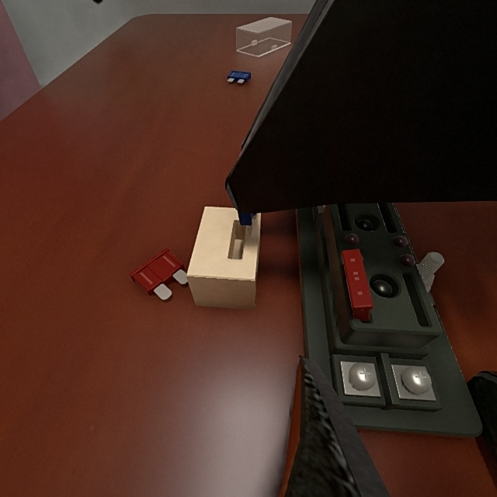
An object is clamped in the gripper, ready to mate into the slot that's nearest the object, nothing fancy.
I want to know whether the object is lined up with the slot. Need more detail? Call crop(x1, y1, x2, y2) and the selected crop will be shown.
crop(190, 180, 300, 290)
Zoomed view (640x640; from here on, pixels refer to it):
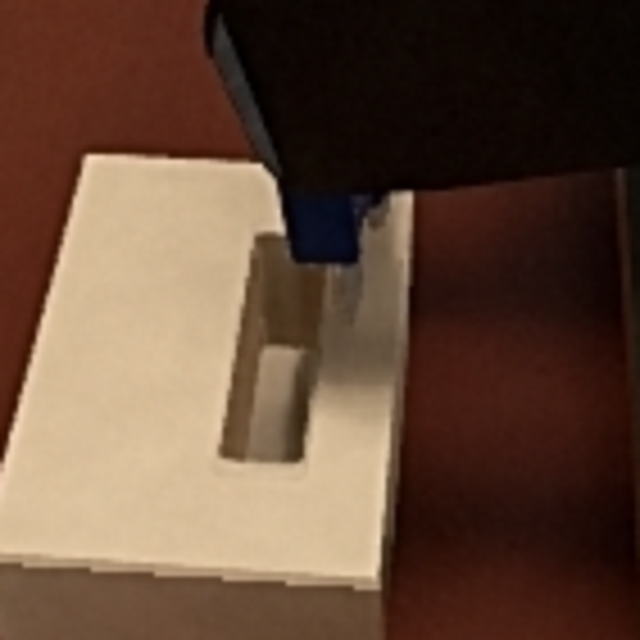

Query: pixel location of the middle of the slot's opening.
x=277, y=341

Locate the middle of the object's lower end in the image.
x=367, y=263

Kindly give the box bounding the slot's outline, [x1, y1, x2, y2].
[217, 232, 330, 465]

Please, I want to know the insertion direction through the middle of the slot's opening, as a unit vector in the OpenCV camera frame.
[0.01, 0.63, 0.78]

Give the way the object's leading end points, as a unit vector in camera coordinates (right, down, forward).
[0.12, 0.71, 0.69]

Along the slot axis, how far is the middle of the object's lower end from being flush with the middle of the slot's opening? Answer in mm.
2.2 mm

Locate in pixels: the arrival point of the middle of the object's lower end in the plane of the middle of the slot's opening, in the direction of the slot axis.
x=367, y=286

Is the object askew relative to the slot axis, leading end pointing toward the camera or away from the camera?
Toward

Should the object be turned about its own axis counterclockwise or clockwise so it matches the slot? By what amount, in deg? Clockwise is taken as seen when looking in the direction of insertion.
Counterclockwise, 7 degrees

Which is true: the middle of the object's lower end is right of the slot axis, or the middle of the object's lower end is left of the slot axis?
Right

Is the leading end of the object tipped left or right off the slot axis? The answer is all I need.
Right

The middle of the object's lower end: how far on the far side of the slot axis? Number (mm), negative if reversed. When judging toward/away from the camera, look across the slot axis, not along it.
+4.6

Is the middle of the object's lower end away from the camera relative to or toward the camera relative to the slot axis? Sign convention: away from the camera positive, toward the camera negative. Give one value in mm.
+4.6
